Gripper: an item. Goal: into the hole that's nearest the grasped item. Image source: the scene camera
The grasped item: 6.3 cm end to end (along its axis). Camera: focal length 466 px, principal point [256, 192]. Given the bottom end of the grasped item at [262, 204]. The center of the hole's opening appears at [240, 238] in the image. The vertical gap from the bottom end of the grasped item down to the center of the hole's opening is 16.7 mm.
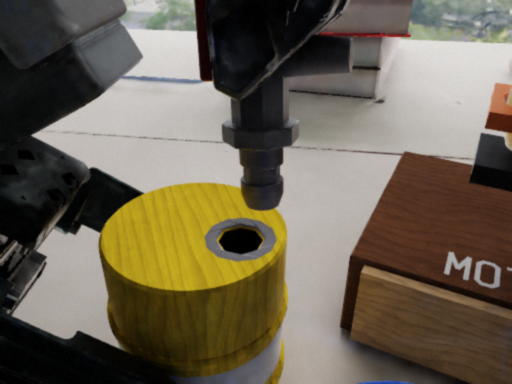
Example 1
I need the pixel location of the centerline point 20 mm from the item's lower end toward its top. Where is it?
[260, 136]
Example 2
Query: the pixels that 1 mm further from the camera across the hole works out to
1.9
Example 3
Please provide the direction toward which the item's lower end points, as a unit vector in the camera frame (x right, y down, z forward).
[0.03, 0.92, 0.39]
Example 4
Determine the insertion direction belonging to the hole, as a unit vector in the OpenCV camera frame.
[-0.01, 0.85, 0.53]
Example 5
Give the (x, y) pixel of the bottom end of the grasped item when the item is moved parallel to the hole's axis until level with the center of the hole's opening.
[261, 250]
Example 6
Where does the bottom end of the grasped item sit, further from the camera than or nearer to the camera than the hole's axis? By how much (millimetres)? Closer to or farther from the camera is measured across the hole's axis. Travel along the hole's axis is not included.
6.0 mm nearer
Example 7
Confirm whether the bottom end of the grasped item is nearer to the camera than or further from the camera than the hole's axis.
nearer
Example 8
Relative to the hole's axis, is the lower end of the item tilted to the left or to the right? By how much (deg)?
2° right
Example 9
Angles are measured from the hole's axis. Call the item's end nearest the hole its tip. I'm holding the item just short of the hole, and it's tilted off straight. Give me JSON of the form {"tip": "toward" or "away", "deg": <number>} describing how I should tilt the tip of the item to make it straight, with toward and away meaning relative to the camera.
{"tip": "away", "deg": 9}
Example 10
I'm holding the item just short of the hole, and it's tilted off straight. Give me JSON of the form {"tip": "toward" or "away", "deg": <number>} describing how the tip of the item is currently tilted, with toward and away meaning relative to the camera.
{"tip": "toward", "deg": 9}
